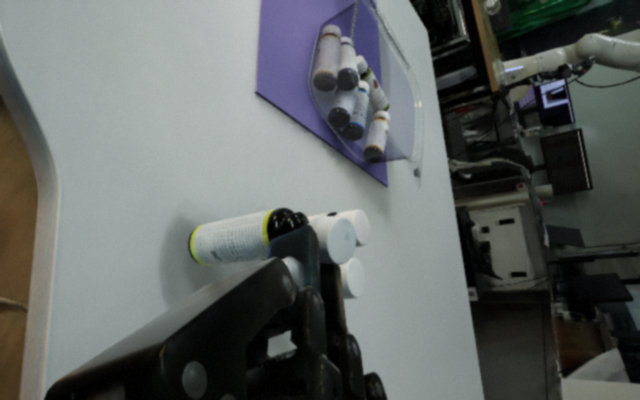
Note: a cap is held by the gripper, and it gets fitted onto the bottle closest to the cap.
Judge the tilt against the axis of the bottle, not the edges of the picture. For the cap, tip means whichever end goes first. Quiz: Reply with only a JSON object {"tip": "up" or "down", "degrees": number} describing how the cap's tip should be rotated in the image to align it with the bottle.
{"tip": "down", "degrees": 10}
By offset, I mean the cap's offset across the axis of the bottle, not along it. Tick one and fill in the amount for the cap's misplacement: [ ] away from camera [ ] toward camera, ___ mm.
Away from camera, 2 mm
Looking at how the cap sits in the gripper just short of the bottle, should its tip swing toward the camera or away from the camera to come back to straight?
Its tip should swing 10° toward the camera.
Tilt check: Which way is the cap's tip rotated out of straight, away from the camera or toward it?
The tip is rotated 10° away from the camera.
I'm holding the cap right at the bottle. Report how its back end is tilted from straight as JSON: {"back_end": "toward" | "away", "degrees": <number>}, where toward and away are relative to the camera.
{"back_end": "toward", "degrees": 10}
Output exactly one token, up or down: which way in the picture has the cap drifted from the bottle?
down
